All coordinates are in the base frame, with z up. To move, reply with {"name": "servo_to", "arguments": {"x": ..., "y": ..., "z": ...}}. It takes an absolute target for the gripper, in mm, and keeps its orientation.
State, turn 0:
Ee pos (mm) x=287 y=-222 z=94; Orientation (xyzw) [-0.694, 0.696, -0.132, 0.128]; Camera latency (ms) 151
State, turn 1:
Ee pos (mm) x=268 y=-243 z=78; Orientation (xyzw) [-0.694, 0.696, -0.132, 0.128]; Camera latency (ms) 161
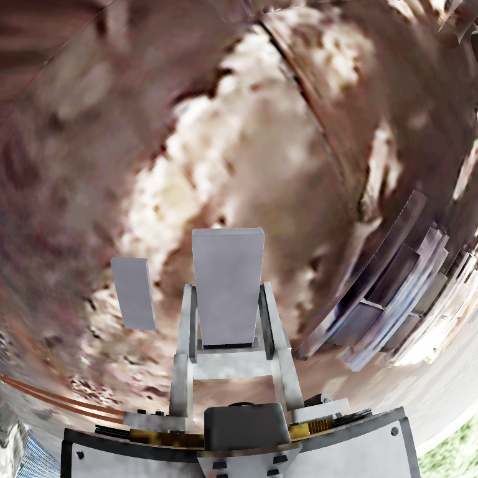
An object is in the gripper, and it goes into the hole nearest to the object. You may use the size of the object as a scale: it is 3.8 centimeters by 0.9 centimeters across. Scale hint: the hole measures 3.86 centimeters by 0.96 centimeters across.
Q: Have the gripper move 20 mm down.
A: {"name": "servo_to", "arguments": {"x": 268, "y": -243, "z": 58}}
